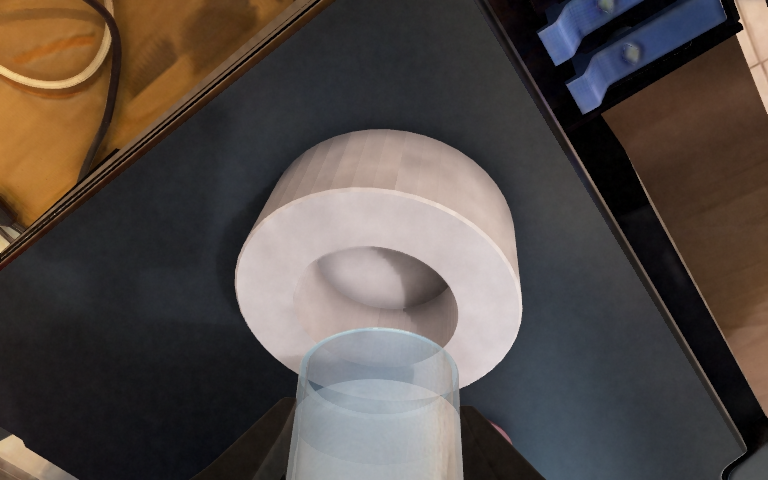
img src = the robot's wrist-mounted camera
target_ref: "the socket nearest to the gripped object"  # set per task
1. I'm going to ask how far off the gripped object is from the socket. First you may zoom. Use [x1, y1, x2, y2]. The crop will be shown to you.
[190, 90, 580, 480]
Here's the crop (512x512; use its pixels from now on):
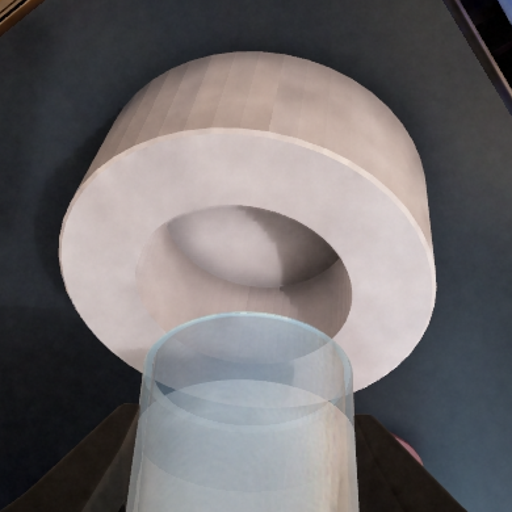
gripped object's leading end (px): (247, 375)
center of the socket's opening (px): (242, 291)
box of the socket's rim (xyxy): [135, 205, 351, 363]
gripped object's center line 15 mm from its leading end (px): (244, 459)
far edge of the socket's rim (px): (230, 361)
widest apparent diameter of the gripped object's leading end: 209 px
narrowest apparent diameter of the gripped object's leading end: 119 px
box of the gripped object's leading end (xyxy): [143, 310, 352, 429]
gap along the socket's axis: 12.2 mm
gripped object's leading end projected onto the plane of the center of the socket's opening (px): (256, 322)
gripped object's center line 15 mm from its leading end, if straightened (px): (234, 453)
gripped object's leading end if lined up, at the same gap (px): (231, 343)

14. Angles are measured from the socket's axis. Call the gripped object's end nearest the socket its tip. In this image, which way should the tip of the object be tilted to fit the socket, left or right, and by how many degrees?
Right, 6 degrees

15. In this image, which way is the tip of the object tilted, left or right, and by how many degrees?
Left, 6 degrees

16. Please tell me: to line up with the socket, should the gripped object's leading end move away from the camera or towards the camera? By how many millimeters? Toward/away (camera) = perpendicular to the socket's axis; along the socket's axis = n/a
7.2 mm towards

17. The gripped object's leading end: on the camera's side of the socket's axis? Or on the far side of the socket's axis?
far side

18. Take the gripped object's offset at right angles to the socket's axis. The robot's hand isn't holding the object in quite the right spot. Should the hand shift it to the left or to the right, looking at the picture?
It should shift it to the left.

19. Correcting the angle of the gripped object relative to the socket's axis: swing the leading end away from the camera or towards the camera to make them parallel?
away
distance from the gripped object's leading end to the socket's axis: 8.1 mm
